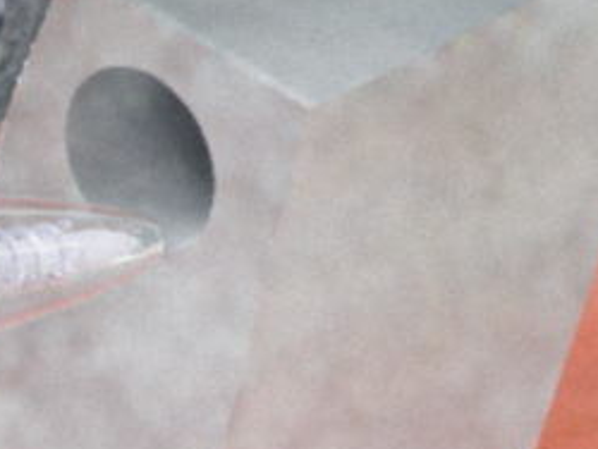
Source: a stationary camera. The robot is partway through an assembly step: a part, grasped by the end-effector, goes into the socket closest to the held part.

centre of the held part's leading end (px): [152, 241]
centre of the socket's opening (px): [138, 159]
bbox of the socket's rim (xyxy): [65, 65, 214, 251]
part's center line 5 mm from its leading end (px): [80, 250]
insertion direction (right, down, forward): [0.76, -0.37, 0.54]
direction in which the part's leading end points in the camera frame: [0.91, -0.13, 0.40]
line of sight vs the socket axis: 47.0°
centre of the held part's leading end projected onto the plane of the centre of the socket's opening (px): [230, 201]
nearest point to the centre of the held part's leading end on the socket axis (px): [60, 197]
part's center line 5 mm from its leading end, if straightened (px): [94, 270]

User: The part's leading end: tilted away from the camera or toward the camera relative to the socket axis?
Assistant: toward

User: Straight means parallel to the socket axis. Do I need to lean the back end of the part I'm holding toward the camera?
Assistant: Yes.

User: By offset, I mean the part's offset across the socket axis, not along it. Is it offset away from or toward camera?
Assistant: Toward

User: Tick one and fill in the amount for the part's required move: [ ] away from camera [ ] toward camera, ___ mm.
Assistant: Away from camera, 5 mm

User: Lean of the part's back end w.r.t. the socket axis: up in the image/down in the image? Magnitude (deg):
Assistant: 16.2° up
